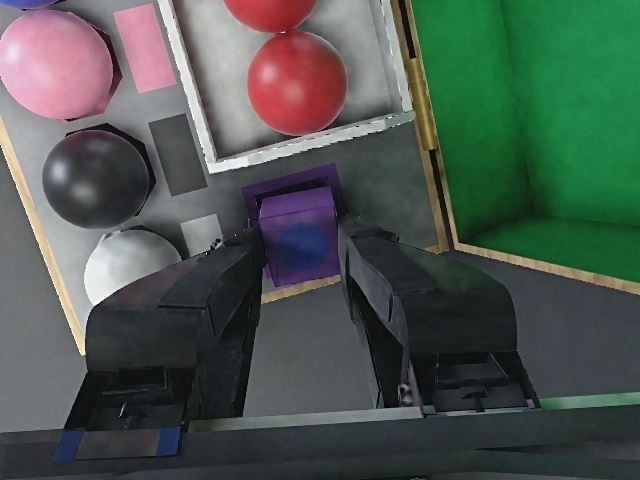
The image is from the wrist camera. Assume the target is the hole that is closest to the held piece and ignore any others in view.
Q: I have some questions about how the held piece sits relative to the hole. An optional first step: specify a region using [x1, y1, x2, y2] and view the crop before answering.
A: [180, 130, 360, 310]
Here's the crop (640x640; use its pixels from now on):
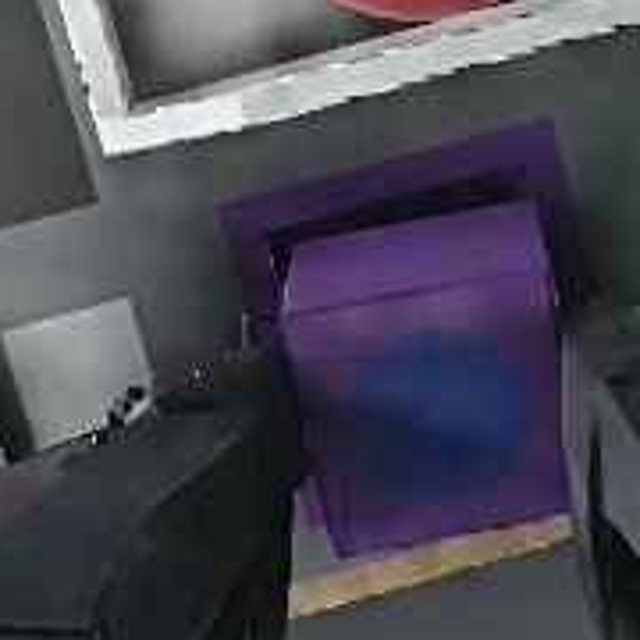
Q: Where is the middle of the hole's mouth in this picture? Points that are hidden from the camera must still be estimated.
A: (428, 326)
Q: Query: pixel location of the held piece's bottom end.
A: (435, 333)
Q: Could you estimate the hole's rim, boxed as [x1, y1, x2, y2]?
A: [262, 164, 587, 485]
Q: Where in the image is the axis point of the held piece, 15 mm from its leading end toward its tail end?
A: (437, 388)
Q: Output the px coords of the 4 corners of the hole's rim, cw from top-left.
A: (262, 231), (528, 164), (587, 417), (329, 485)
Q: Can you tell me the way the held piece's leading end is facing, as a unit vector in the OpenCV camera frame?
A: [-0.04, -0.34, 0.94]
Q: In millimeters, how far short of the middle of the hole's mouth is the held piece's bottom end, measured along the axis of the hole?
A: Hard to tell when looking along the axis: roughly 0 to 10 mm. A side view would settle it.
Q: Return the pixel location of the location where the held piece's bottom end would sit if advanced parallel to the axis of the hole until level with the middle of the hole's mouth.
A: (430, 325)
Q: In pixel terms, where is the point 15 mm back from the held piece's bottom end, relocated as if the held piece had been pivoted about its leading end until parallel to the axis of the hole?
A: (454, 364)
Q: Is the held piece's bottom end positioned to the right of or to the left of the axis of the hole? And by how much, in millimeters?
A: 0 mm
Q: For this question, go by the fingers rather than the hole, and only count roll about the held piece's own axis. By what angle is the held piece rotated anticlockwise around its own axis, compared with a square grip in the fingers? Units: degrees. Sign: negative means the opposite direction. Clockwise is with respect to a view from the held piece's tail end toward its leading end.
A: +7.9
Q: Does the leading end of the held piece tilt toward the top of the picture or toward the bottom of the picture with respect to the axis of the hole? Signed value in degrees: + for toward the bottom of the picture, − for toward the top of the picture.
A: -8.1
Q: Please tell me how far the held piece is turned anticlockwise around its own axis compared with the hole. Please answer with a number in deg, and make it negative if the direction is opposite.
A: -2.3
